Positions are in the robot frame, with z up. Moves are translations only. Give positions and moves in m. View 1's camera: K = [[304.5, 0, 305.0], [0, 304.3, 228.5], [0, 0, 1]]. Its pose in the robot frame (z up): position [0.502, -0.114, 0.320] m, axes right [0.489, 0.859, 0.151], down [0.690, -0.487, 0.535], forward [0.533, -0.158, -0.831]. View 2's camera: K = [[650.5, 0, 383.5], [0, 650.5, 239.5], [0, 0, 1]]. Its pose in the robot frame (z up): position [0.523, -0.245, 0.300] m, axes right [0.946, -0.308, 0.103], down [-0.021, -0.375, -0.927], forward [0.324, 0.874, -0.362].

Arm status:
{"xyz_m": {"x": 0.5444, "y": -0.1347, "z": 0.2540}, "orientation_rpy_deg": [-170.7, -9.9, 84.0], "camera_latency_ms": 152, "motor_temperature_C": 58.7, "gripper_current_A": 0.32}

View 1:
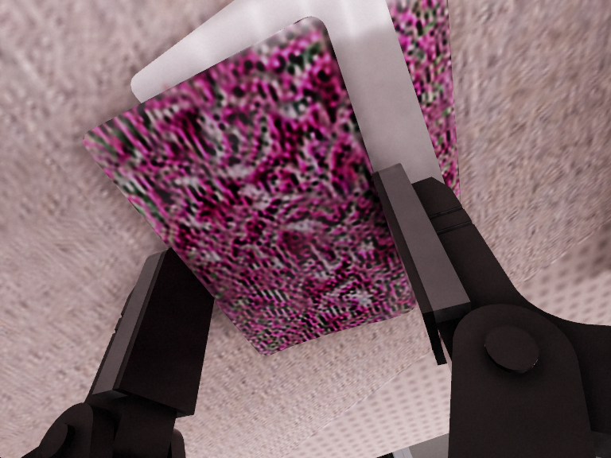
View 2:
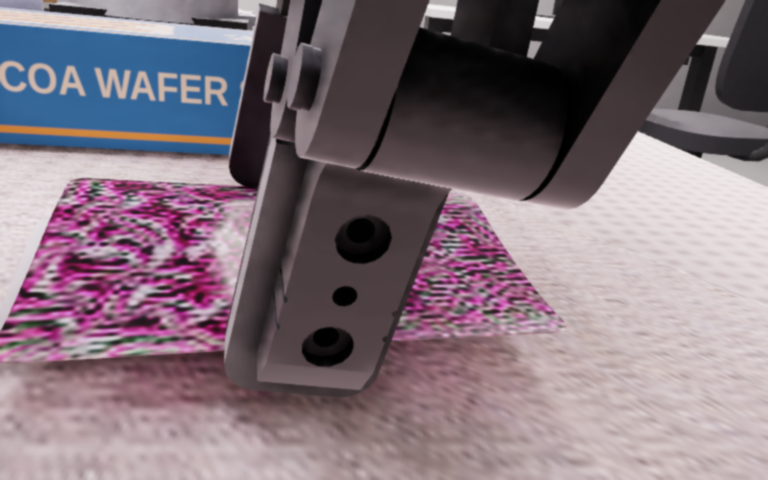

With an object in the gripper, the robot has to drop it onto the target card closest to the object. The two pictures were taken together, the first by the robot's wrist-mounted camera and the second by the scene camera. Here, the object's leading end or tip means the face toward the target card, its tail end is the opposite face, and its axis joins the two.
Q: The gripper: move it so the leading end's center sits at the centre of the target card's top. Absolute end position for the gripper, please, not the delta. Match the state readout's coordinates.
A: {"x": 0.5384, "y": -0.1152, "z": 0.2457}
